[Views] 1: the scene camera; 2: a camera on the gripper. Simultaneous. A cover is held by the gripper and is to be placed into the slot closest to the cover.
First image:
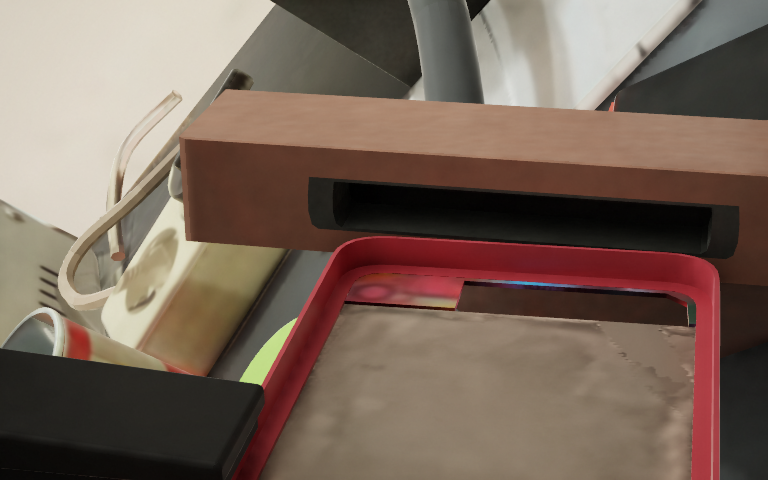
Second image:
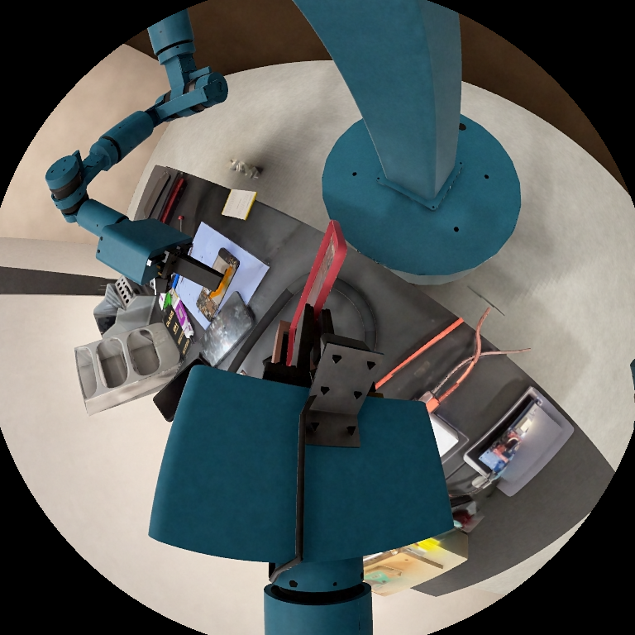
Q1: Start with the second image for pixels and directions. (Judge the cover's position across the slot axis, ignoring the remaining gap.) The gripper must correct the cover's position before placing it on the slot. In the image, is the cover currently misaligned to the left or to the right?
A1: To the right

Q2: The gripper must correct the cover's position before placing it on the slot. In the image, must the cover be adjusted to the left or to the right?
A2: To the left

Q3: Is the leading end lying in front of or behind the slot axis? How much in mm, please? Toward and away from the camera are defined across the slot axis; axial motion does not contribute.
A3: 4.1 mm behind

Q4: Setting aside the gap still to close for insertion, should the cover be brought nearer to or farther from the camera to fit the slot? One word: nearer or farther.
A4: nearer

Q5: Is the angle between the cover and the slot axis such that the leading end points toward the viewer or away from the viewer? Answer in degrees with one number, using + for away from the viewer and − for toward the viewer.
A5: -1.1

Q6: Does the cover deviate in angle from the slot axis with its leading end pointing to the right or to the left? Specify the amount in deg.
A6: 0.5 degrees left

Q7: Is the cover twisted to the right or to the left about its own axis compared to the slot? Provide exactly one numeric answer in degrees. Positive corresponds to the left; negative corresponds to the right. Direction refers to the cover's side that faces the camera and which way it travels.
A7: -0.6

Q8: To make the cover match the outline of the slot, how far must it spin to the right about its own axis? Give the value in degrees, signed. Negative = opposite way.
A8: -0.6

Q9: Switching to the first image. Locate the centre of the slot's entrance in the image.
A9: (517, 217)

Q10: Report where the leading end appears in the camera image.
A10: (527, 260)

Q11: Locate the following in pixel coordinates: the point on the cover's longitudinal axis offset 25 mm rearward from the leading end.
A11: (511, 318)

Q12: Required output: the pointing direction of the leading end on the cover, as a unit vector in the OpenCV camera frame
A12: [0.19, -0.40, 0.90]

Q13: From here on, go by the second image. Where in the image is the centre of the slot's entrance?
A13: (284, 357)

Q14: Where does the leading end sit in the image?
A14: (290, 350)

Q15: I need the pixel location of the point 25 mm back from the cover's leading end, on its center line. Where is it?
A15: (296, 336)

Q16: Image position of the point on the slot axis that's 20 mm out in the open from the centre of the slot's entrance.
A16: (288, 346)

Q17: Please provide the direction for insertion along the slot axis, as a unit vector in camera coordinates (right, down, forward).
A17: [-0.31, 0.71, 0.63]

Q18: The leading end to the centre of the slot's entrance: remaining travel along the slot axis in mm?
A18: 10.4 mm

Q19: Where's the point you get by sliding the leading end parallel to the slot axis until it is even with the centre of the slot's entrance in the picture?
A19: (288, 355)

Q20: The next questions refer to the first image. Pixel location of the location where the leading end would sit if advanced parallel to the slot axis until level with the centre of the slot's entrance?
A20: (533, 239)

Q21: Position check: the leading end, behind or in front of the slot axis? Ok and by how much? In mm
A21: 3.4 mm behind

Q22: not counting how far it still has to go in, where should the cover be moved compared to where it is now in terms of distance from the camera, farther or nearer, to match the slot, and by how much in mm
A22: nearer, 3.4 mm
